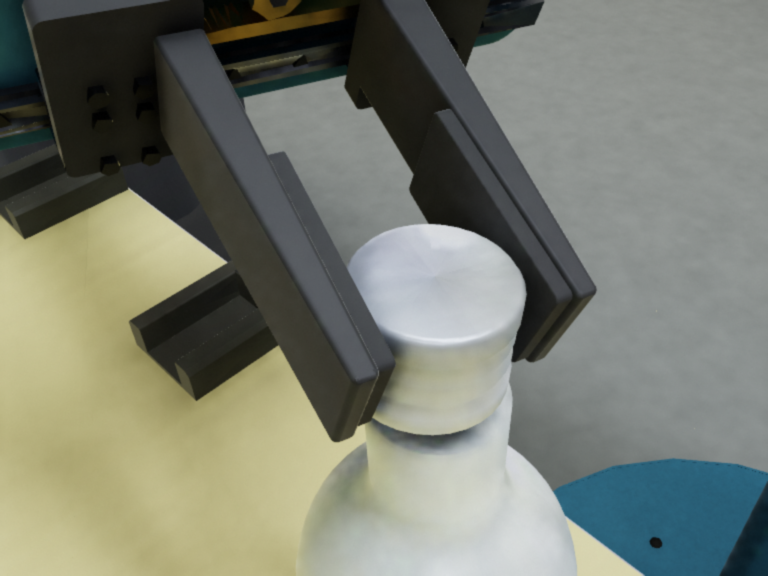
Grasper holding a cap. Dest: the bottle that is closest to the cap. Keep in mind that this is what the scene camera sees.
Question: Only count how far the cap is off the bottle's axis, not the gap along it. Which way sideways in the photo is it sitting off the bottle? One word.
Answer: left

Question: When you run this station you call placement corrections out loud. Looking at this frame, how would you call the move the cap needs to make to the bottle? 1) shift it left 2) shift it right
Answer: 2

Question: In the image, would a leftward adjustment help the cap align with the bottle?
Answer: No

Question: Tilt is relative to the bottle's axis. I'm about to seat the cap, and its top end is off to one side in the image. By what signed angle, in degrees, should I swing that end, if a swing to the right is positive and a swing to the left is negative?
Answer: -4°

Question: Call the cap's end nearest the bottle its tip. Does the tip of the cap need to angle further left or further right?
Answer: Further right

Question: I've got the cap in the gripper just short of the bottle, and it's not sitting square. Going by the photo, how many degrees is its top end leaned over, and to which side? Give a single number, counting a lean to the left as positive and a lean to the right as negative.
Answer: -4°
